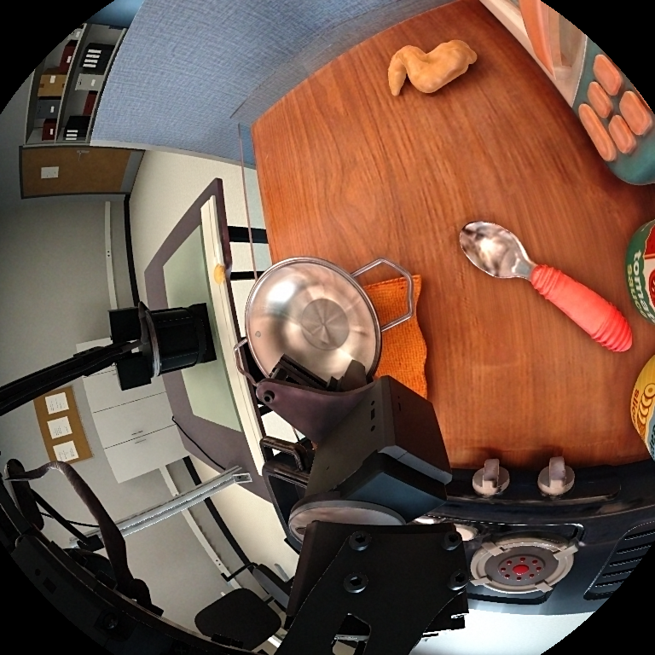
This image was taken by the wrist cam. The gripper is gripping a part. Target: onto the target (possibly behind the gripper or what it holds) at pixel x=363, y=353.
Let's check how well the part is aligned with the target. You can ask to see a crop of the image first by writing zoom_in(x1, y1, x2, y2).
zoom_in(170, 190, 490, 510)
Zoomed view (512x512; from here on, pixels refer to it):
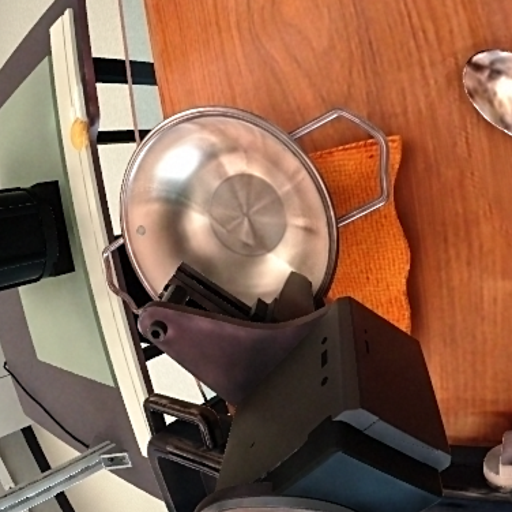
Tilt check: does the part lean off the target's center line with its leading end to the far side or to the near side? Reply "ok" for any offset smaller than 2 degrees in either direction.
far side
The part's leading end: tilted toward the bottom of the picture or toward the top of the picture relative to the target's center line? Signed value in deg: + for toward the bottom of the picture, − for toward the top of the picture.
-9
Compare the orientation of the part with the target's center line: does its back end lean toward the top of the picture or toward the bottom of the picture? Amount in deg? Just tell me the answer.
9 degrees down
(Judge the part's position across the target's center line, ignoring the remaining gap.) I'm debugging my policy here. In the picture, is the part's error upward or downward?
Upward
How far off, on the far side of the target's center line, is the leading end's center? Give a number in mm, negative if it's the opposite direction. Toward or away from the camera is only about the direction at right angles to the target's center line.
6.5
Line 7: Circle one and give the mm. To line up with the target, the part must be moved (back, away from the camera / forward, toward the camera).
Forward, toward the camera, 6.5 mm
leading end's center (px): x=247, y=215
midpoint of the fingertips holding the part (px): x=302, y=299
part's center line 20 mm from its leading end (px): x=226, y=227
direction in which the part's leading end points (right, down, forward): [0.42, -0.25, 0.87]
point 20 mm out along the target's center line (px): x=287, y=271
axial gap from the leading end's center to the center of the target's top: 25.6 mm
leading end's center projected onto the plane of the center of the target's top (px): x=280, y=207
